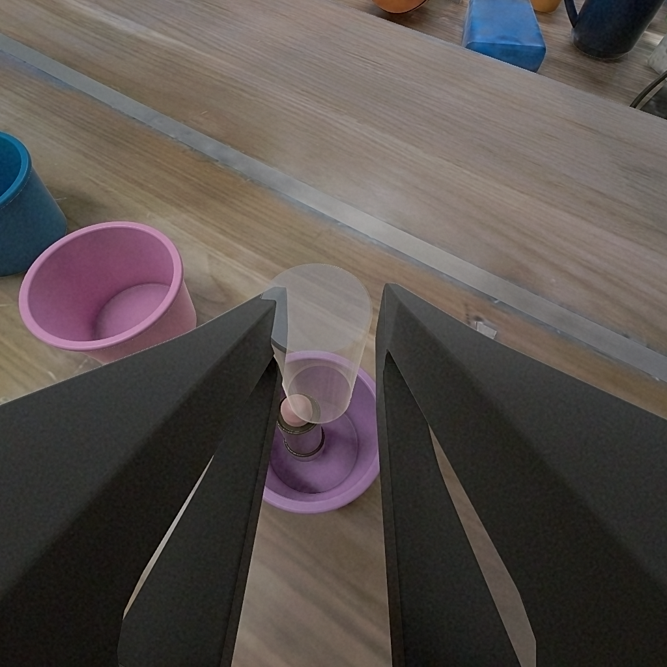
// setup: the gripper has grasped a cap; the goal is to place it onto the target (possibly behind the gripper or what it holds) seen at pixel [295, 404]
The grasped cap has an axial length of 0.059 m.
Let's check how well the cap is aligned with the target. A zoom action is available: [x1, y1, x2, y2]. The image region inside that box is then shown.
[240, 330, 370, 460]
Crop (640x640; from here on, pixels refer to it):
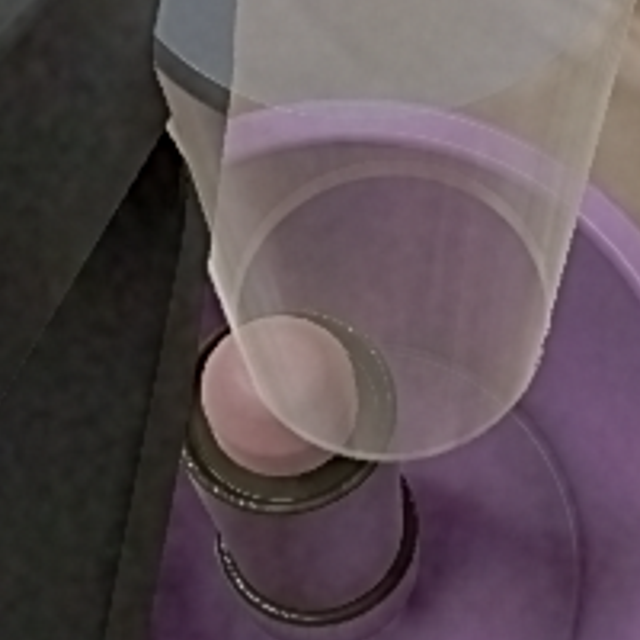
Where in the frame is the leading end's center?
[391, 312]
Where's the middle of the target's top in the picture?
[273, 368]
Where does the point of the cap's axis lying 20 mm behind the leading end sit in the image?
[392, 220]
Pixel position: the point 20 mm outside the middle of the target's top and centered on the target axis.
[252, 270]
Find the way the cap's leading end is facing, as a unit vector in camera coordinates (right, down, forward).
[-0.04, 0.41, 0.91]
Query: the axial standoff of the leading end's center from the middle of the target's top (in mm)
4.2
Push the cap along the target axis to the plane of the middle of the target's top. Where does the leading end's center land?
[392, 332]
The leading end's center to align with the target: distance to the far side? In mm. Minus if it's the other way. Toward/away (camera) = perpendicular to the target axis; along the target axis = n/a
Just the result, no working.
-1.5
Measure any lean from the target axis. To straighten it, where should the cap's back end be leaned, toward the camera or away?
It should be leaned away from the camera.
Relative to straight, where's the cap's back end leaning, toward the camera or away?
It's leaning toward the camera.
